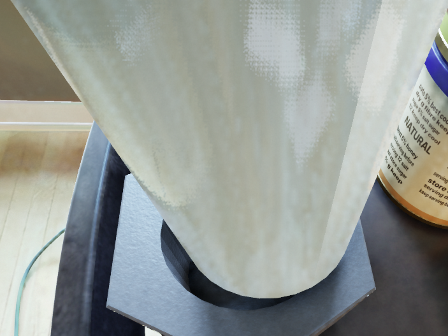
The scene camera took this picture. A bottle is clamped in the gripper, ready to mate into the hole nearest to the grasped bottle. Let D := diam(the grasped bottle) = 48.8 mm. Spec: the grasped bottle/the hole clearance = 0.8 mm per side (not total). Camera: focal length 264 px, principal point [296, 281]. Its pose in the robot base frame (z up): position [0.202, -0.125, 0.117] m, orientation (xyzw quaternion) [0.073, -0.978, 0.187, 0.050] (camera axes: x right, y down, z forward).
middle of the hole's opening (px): [247, 230]
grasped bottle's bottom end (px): [268, 221]
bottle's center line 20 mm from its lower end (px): [263, 168]
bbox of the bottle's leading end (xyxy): [184, 160, 349, 297]
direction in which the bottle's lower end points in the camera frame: [-0.04, 0.39, 0.92]
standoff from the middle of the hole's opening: 4 mm
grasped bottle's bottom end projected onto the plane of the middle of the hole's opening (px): [268, 228]
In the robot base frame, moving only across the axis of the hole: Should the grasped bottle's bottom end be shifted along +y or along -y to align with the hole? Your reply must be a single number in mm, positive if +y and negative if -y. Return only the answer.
2
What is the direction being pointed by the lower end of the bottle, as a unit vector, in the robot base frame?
[-0.09, 0.02, -1.00]
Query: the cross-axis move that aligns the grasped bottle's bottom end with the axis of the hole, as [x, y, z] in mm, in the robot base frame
[5.9, 2.0, 0.0]
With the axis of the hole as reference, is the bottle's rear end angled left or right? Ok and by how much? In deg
5° left
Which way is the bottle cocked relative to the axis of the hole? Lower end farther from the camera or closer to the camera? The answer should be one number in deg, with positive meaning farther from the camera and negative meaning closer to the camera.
-2
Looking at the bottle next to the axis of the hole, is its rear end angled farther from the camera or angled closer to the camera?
farther
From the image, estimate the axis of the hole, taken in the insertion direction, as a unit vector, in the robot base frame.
[0.00, 0.00, -1.00]
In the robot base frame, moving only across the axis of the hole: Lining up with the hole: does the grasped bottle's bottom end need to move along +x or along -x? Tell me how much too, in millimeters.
6 mm +x
